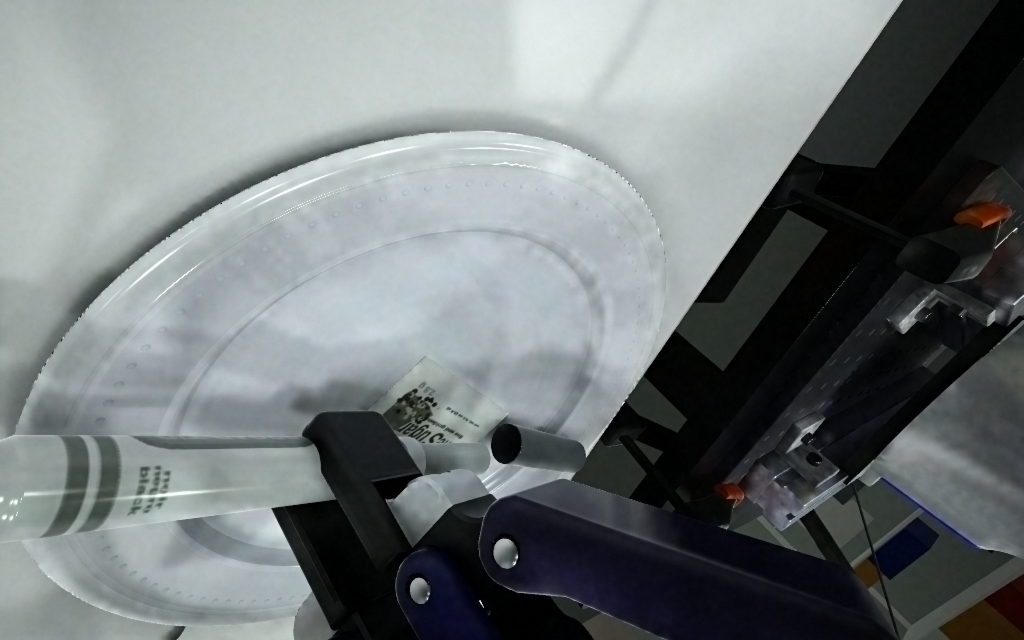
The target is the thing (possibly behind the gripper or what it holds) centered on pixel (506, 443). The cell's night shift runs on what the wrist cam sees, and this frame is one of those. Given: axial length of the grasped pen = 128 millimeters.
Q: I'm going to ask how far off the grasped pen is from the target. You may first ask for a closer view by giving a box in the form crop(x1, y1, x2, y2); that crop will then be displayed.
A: crop(340, 380, 560, 600)
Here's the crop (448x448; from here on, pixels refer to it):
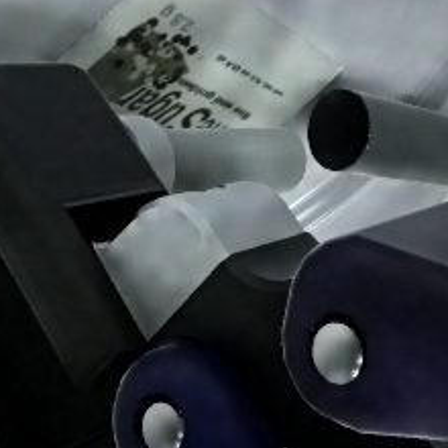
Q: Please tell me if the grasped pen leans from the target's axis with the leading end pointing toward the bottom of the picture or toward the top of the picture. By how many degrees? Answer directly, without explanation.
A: Up, 6°
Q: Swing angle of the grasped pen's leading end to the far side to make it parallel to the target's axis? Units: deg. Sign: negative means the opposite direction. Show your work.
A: Leading end at (279,160)
30 mm back along its center line: (164,167)
If it were straight, that would be at (143,139)
The difference has a component of 23.0 px to the near side
At about 4.54 px/mm, that's 23.0 / 4.54 = 5.1 mm
Its back end leans asin(5.1 / 30) = 10° that way, so its leading end points to the far side
Answer: -10
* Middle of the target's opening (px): (338,129)
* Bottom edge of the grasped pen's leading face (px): (275,193)
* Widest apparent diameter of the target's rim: 81 px
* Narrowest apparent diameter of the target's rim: 60 px
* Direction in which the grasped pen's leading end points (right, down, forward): [0.49, 0.21, 0.85]
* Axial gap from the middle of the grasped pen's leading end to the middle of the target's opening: 11.9 mm
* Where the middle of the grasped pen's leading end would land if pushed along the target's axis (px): (324,166)
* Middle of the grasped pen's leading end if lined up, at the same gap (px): (294,120)
